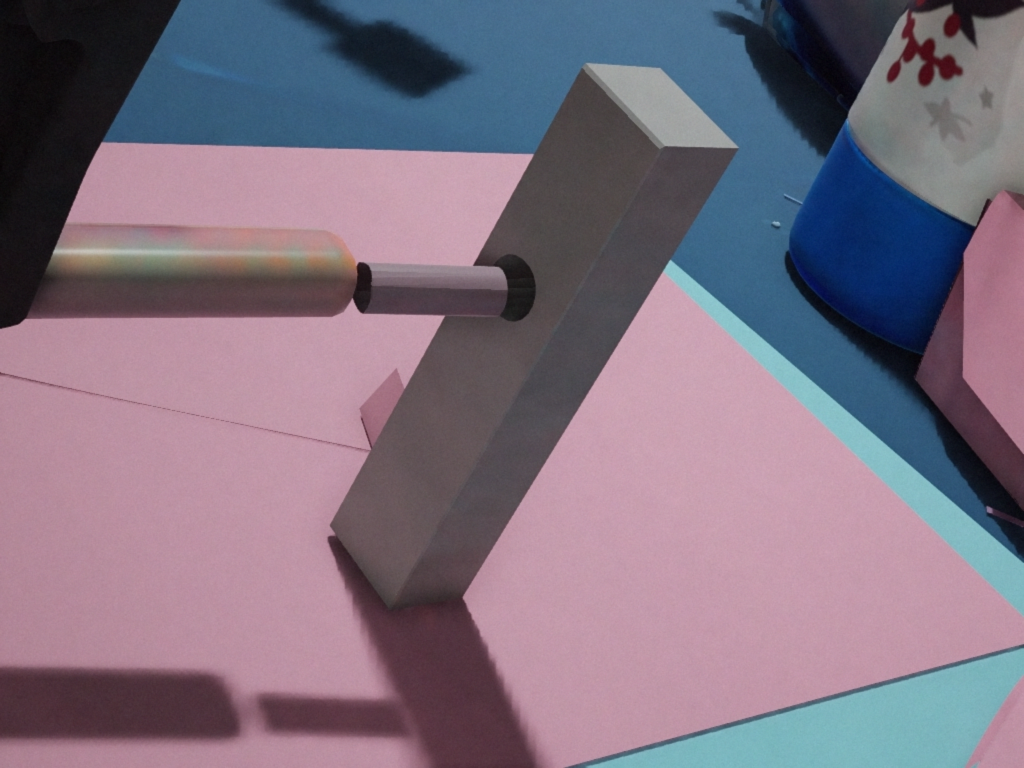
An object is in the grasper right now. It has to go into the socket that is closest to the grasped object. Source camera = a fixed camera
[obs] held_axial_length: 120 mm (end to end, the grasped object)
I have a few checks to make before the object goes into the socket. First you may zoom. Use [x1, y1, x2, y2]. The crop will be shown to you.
[310, 160, 580, 430]
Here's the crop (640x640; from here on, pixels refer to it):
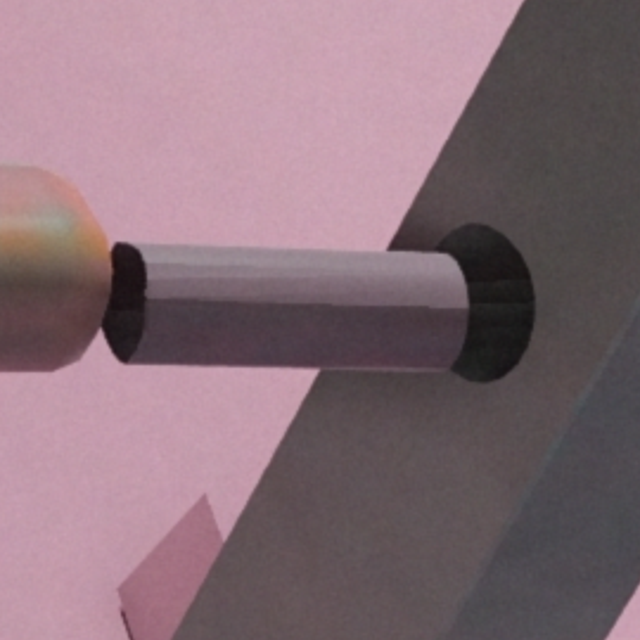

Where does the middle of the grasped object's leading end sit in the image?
(442, 312)

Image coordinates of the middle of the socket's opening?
(477, 303)

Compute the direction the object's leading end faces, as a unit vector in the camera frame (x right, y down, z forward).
[0.86, -0.02, 0.50]

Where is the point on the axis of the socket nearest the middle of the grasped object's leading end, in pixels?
(439, 305)

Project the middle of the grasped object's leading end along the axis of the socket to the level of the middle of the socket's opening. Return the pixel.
(480, 310)

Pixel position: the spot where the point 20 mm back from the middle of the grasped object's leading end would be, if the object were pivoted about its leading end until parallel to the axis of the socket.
(239, 321)

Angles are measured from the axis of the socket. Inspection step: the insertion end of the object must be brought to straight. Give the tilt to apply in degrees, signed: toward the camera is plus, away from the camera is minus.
-14°

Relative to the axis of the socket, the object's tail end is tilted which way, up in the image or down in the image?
up

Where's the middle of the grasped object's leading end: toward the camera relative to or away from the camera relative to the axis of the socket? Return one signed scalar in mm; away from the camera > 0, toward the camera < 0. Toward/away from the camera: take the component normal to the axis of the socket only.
-0.3

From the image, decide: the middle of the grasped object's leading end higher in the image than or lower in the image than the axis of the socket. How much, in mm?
0.6 mm lower
